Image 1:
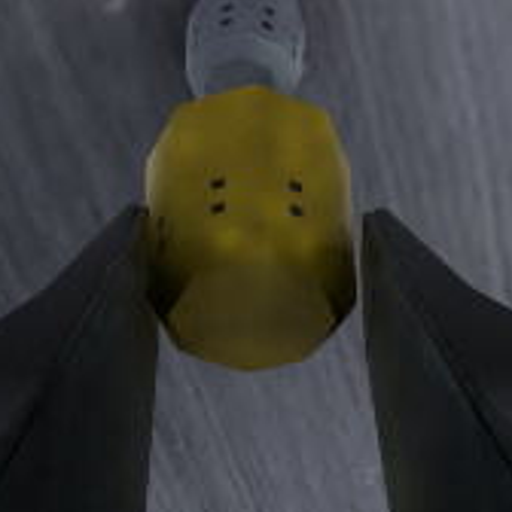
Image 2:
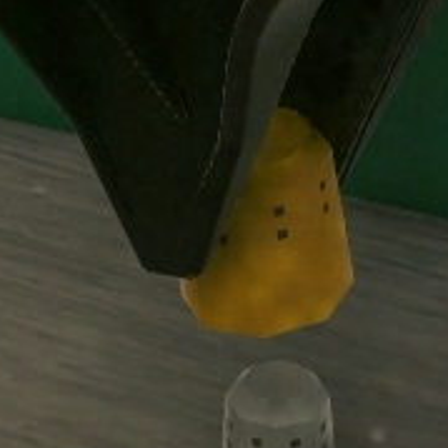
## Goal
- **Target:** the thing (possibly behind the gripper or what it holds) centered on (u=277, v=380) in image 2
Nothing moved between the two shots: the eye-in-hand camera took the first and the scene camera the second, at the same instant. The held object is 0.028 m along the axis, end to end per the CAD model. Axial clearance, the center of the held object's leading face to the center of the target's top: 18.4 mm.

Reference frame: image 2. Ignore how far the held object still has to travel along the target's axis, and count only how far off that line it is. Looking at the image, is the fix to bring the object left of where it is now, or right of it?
The fix is to bring it right.

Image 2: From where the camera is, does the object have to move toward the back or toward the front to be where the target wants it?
back

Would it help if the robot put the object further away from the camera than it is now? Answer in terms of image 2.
Yes

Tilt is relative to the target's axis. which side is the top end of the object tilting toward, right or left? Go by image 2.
left

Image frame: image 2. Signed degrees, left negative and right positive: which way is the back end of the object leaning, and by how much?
-6°
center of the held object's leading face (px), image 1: (248, 164)
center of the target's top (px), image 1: (241, 90)
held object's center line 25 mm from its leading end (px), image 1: (251, 300)
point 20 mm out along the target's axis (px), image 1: (233, 170)
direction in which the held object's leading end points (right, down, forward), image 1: [-0.05, -0.56, 0.83]
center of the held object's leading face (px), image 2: (267, 289)
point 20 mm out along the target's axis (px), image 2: (276, 276)
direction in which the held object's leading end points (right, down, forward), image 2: [0.14, 0.83, 0.54]
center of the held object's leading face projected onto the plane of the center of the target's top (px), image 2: (268, 384)
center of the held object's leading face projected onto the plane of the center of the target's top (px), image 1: (253, 92)
